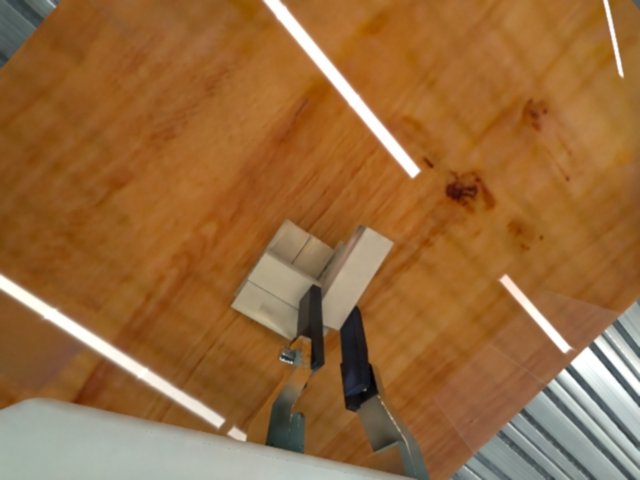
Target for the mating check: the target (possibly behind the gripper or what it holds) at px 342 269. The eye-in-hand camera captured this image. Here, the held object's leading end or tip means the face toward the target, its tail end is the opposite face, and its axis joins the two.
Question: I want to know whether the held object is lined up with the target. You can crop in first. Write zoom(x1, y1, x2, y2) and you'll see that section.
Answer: zoom(290, 190, 440, 340)
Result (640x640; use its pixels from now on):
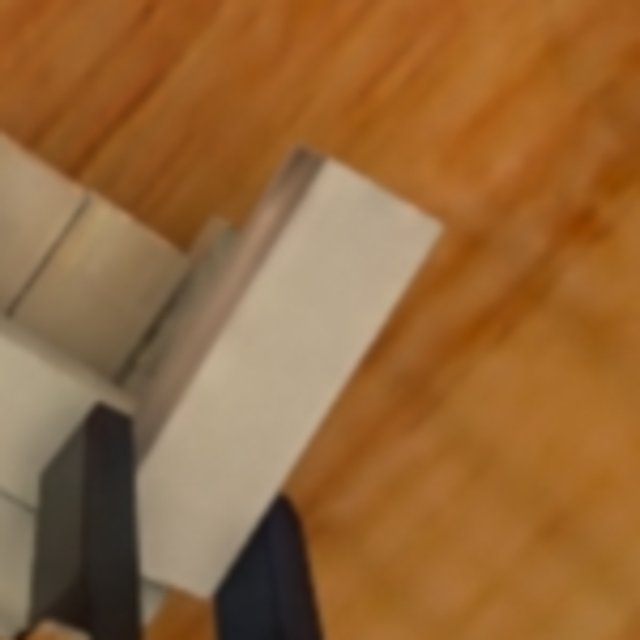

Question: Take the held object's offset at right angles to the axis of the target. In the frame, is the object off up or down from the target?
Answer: up

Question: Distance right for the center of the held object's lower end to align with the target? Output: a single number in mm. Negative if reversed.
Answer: +1.1

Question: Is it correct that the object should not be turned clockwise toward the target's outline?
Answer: No

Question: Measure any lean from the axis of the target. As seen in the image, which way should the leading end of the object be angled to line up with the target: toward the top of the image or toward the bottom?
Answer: bottom

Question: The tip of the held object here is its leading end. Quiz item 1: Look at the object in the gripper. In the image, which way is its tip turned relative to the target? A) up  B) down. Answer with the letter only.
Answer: A

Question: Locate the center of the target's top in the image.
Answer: [223, 338]

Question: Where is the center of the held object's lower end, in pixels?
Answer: [238, 355]

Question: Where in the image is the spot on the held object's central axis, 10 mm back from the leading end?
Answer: [256, 379]

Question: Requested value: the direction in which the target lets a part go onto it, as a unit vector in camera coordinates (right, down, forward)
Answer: [-0.10, -0.14, 0.98]

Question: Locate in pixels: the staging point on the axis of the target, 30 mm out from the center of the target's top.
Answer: [262, 390]

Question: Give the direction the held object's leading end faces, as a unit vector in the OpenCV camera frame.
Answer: [-0.18, -0.24, 0.95]

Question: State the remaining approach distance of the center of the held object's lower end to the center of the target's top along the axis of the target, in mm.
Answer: 17.3 mm

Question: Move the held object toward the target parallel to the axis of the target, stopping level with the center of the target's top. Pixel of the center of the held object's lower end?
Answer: [218, 329]
